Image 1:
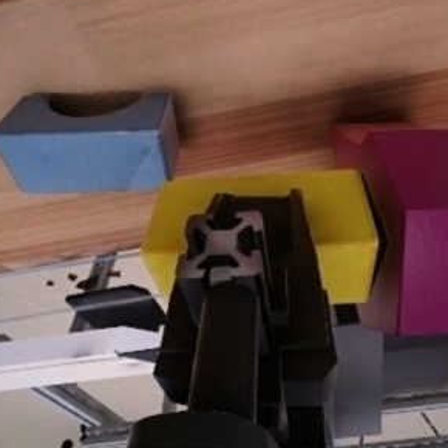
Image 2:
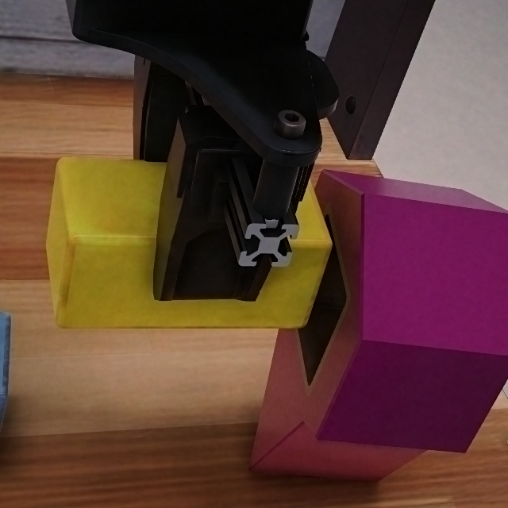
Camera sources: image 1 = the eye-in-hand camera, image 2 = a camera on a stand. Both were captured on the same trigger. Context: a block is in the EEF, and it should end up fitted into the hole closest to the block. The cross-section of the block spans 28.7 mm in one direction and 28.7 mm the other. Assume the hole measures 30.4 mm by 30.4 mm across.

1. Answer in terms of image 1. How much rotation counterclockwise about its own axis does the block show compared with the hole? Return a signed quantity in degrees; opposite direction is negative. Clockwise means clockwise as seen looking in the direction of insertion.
0
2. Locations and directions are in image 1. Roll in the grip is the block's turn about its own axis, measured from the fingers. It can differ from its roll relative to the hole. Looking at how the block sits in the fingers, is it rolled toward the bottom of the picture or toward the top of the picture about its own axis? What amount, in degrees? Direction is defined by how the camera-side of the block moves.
down, 2 deg
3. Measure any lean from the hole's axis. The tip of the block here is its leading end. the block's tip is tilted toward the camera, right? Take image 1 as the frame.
yes
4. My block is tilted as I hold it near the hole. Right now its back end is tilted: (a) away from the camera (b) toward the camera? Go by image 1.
a
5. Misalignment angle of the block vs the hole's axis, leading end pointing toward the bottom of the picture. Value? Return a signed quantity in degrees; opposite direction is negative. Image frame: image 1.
-1
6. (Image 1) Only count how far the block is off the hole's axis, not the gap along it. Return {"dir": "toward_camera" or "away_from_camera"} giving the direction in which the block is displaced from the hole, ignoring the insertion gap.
{"dir": "toward_camera"}
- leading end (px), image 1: (364,234)
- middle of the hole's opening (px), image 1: (364,235)
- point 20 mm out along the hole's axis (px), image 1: (303,237)
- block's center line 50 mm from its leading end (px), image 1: (197,243)
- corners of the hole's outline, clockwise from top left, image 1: (361,169), (388,242), (367,301), (347,230)
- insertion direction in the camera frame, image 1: [1.00, -0.03, 0.03]
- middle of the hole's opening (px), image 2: (318,299)
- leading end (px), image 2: (307,246)
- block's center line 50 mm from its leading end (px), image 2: (101,243)
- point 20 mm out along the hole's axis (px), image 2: (237,289)
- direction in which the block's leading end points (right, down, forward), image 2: [0.96, 0.01, 0.28]
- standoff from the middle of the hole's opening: 3.7 mm
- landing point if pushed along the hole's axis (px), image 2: (321,248)
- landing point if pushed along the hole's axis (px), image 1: (377,234)
